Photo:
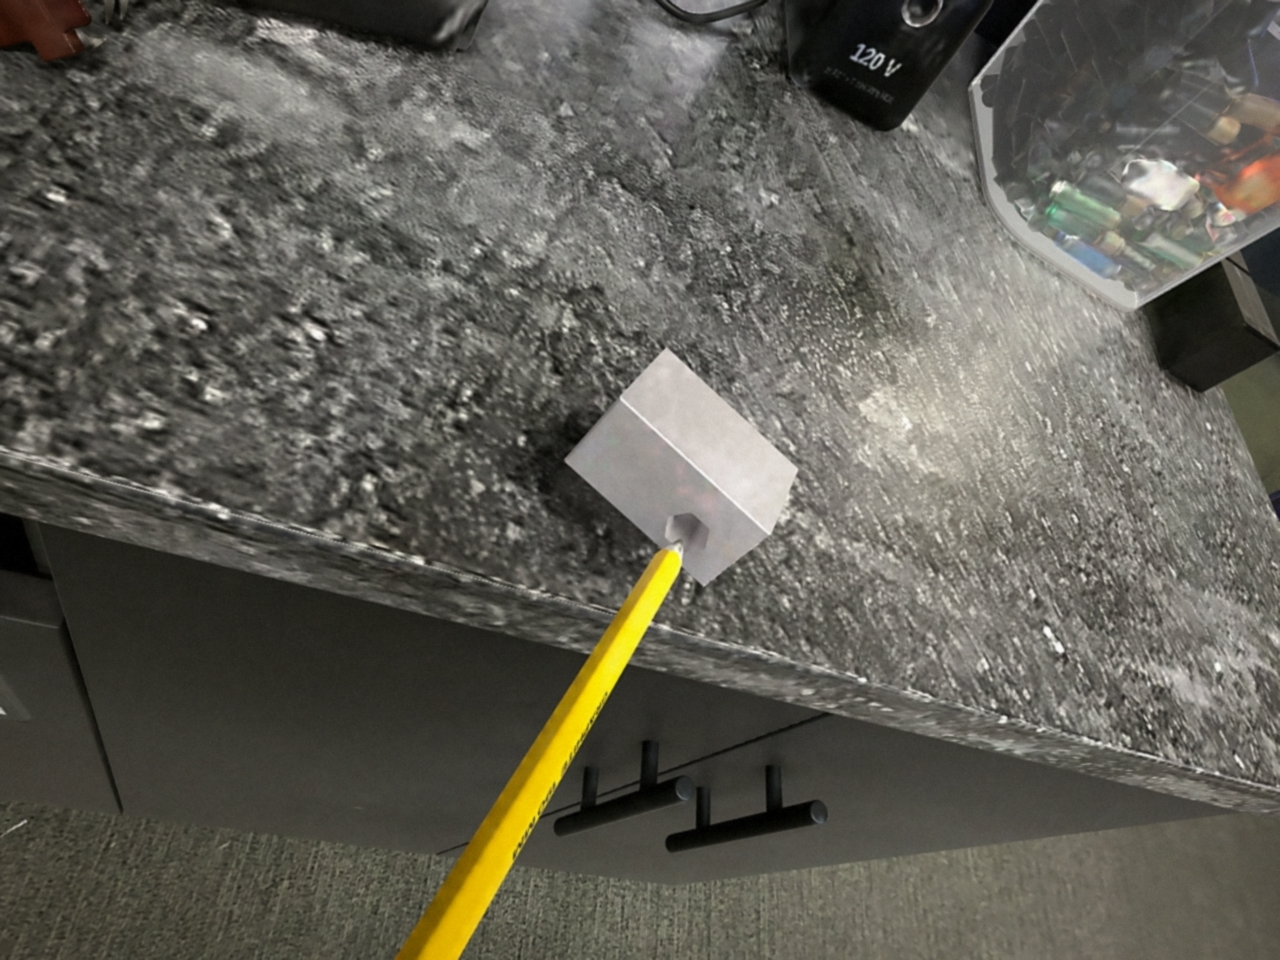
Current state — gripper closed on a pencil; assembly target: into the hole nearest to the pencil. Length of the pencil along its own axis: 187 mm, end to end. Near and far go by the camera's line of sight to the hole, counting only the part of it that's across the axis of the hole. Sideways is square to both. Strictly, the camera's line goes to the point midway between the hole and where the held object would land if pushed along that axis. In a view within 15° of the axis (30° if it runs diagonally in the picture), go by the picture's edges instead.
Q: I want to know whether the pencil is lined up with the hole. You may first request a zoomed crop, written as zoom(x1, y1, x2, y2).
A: zoom(590, 440, 760, 610)
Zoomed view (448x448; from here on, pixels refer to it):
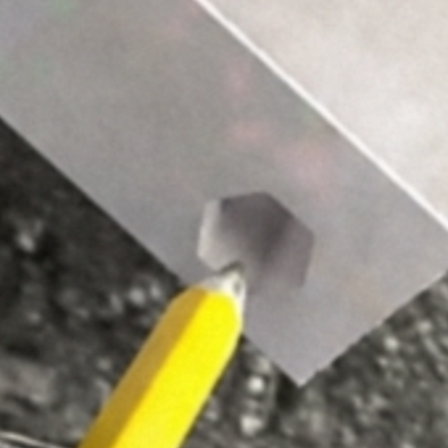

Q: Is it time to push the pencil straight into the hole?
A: Not yet. Swing the pencil's tail end 5° away from the viewer, pivoting on its leading end. Then guide it straight in.

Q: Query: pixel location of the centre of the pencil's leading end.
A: [238, 267]

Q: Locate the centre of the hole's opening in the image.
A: [255, 244]

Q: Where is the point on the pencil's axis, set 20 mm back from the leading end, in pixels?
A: [175, 371]

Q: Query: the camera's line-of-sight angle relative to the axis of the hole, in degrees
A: 39

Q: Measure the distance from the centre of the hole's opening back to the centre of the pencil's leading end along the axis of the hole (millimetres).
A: 7.0

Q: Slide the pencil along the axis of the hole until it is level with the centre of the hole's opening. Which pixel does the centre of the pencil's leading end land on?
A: [259, 230]
